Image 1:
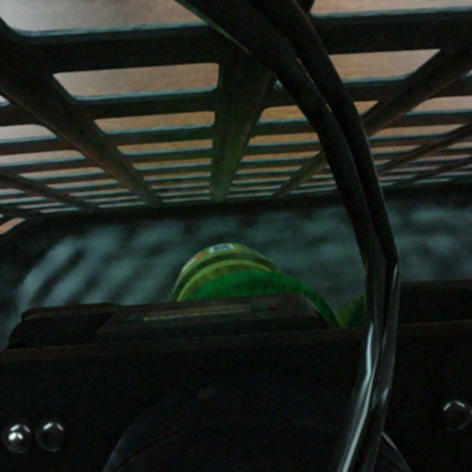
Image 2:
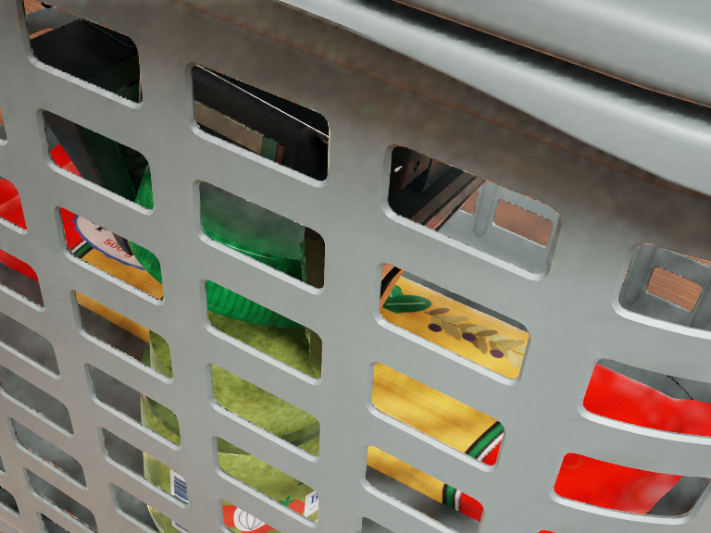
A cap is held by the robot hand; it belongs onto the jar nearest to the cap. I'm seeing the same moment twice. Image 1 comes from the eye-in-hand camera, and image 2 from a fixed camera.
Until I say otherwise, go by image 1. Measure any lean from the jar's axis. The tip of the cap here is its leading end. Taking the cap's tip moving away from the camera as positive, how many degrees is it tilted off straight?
-15°
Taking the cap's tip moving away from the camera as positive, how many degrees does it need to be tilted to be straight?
15°
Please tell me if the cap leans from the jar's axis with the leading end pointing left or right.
right
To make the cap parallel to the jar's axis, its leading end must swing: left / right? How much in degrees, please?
11° left
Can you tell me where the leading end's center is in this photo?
[253, 348]
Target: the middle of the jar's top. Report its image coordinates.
[238, 331]
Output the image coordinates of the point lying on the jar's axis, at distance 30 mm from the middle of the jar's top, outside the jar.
[245, 355]
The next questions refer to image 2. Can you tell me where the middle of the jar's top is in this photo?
[251, 325]
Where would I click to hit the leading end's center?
[242, 258]
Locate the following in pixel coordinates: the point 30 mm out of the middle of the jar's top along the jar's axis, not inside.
[253, 246]
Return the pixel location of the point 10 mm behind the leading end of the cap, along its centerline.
[253, 229]
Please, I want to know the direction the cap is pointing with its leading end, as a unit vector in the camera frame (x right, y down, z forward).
[-0.34, 0.83, 0.44]
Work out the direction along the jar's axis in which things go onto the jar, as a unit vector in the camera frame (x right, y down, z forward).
[-0.09, 0.78, 0.62]
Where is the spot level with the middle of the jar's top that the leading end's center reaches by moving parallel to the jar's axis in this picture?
[241, 319]
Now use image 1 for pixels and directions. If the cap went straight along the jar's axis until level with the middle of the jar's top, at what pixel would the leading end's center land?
[247, 330]
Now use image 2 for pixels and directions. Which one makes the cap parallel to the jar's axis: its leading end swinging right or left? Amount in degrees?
16° right
